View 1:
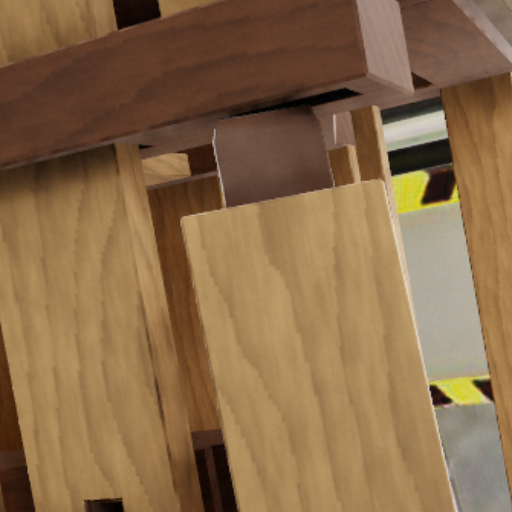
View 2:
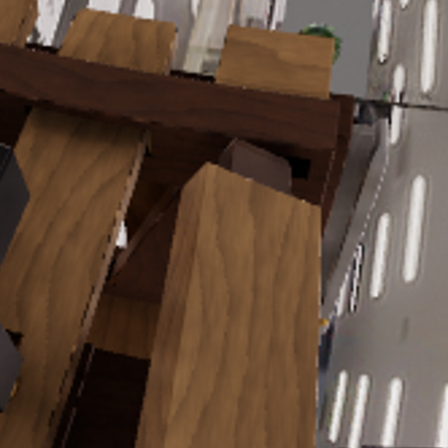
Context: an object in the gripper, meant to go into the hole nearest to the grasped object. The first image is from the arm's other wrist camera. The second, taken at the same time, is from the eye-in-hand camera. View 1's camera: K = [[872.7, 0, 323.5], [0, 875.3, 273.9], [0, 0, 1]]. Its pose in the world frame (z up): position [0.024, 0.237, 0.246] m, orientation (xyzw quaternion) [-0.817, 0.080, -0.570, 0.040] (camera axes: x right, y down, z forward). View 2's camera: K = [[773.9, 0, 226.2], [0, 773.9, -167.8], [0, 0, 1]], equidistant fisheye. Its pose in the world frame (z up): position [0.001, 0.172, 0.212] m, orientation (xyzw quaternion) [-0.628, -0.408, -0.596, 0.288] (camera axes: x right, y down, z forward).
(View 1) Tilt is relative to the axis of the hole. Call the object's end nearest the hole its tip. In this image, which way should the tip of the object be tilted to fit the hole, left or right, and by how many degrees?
Right, 2 degrees
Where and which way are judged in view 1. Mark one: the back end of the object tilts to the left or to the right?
right
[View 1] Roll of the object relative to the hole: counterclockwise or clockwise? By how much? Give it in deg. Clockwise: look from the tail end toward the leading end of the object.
Clockwise, 26°
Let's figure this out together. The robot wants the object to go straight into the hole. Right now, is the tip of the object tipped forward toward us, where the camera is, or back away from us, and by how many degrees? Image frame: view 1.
Back away from us, 6 degrees.
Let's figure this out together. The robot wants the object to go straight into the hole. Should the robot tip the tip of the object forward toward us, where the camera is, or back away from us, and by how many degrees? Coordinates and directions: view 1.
Forward toward us, 6 degrees.
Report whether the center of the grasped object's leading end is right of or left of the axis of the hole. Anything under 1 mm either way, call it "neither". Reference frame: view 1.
Left
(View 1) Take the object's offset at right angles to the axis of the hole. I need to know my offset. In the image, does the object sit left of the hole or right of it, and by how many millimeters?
Left of it, 3.3 mm
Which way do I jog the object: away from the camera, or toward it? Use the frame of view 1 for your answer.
away
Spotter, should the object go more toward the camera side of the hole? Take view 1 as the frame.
No
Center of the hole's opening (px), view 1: [290, 106]
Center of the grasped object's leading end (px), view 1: [262, 115]
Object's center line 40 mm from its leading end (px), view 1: [337, 473]
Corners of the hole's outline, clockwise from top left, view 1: [223, 118], [341, 89], [357, 95], [245, 122]
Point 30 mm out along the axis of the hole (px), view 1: [335, 362]
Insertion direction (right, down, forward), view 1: [-0.17, -0.98, -0.03]
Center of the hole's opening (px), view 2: [265, 164]
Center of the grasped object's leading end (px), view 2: [256, 153]
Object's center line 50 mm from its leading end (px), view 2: [230, 415]
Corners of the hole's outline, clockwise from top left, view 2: [226, 148], [307, 160], [303, 178], [225, 166]
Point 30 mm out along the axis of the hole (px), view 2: [239, 310]
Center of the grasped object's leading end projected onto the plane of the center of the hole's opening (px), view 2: [257, 148]
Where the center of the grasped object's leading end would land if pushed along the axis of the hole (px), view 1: [260, 106]
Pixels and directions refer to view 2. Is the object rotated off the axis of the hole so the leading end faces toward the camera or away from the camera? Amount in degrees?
Away, 5°
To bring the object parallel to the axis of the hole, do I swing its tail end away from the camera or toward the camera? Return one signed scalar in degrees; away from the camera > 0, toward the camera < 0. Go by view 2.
5
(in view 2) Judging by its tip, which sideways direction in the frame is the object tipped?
Left
